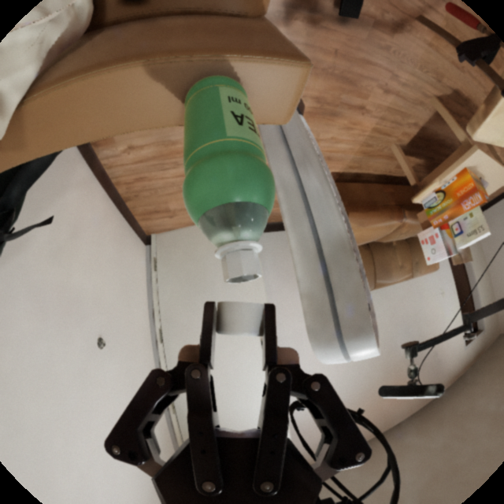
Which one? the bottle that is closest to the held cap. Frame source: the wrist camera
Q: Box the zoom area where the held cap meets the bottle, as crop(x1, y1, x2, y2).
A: crop(200, 240, 300, 340)
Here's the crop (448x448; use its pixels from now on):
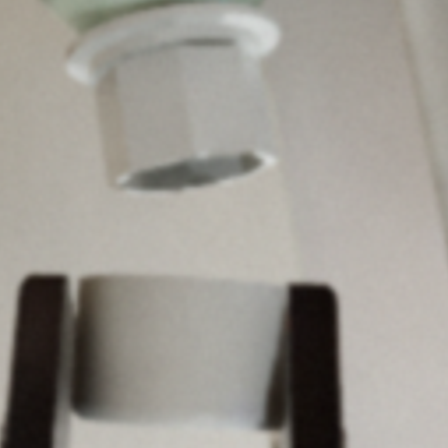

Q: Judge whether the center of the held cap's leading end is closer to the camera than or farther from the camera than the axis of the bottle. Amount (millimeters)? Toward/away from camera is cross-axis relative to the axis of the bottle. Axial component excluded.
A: Can't tell exactly from this view: somewhere between 5.0 mm closer and 6.0 mm farther. I'd look again from closer, or from another side.

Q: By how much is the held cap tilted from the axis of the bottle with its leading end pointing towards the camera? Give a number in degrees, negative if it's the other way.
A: -0.6

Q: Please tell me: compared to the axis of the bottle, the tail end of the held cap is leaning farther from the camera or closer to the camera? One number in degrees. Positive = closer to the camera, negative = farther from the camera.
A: 0.6

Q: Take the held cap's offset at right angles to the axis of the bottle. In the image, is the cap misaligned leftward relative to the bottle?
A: Yes

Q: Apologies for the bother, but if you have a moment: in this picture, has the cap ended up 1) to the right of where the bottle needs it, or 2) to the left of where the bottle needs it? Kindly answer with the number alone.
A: 2
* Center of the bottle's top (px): [194, 174]
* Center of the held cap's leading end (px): [187, 288]
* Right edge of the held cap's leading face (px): [295, 292]
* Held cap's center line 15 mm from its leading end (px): [181, 395]
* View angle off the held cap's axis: 84.3 deg
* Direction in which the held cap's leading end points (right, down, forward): [0.04, -0.94, 0.33]
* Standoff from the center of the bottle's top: 16.2 mm
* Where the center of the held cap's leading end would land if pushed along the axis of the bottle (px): [169, 175]
